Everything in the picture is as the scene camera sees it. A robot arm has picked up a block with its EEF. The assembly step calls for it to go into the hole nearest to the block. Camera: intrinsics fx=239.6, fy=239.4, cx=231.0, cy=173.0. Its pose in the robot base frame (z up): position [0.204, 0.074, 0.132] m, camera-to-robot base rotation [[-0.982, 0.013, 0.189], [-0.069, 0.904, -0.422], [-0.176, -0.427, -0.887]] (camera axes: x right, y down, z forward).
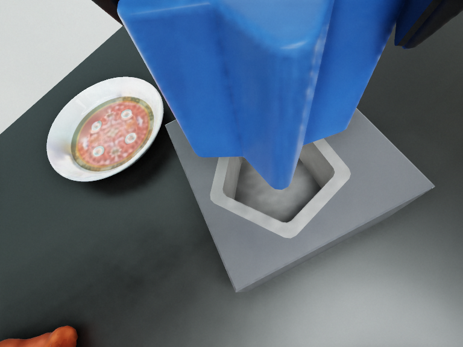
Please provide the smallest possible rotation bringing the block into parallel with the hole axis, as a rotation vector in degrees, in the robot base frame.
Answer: [0, 2, 0]
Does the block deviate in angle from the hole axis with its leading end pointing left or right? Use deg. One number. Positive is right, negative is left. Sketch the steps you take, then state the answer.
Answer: Leading end at (265, 120)
30 mm back along its center line: (261, 16)
If it were straight, that would be at (256, 17)
The difference has a component of 5.1 px right
At about 5.64 px/mm, that's 5.1 / 5.64 = 0.9 mm
Its top leans asin(0.9 / 30) = 2° that way, so its leading end points left
Final answer: -2
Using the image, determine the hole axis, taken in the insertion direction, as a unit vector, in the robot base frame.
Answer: [0.00, 0.00, -1.00]
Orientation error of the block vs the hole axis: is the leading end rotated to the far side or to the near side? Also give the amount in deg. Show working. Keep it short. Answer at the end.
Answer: If it were straight, the block would be seen about 38° from end-on
It's seen about 38° from end-on
Its top leans 38 - 38 = 0°
Final answer: 0°
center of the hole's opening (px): (274, 167)
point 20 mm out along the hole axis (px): (272, 139)
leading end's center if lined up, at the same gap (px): (272, 120)
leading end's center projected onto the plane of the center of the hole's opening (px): (268, 167)
